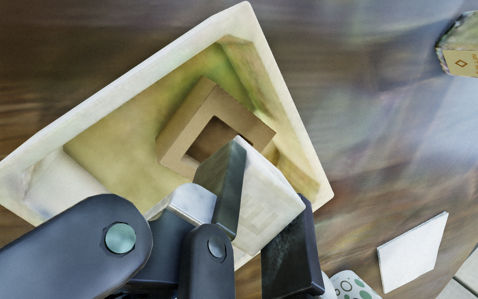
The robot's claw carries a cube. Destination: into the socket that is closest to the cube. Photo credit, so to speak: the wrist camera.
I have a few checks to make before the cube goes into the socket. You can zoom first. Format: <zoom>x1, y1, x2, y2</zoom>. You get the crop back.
<zoom>160, 90, 310, 240</zoom>
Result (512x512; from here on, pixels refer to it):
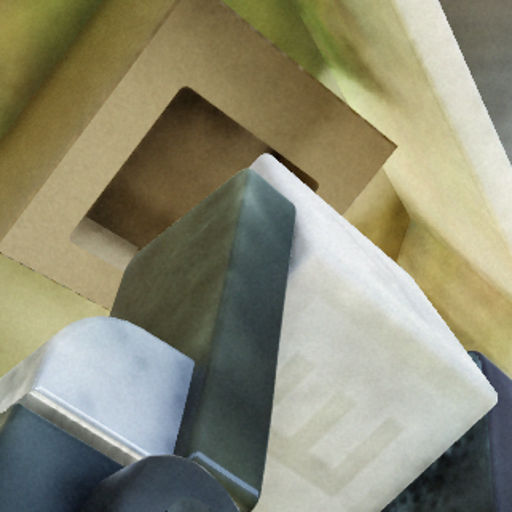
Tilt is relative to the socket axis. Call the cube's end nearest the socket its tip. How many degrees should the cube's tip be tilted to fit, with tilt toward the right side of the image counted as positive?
-9.2°
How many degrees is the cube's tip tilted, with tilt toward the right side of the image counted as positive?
9.2°
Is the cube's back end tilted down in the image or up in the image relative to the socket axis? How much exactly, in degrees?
Up, 1.4 degrees
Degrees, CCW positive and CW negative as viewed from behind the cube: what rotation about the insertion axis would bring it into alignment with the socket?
3.7°
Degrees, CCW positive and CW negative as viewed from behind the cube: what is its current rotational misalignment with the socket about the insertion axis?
-3.7°
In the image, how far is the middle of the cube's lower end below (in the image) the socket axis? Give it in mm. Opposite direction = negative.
0
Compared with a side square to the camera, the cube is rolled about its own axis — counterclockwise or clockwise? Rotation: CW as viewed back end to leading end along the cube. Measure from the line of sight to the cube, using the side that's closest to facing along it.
Counterclockwise
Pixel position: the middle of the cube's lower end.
[267, 292]
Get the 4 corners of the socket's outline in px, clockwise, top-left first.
[184, 83], [321, 184], [212, 322], [66, 239]
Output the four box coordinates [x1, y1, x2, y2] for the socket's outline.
[66, 83, 321, 322]
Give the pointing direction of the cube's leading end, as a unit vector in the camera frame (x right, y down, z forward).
[-0.18, -0.37, 0.91]
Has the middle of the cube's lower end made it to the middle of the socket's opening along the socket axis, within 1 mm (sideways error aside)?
No
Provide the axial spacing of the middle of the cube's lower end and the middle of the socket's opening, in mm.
31 mm
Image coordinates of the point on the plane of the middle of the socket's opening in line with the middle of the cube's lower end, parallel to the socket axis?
[208, 207]
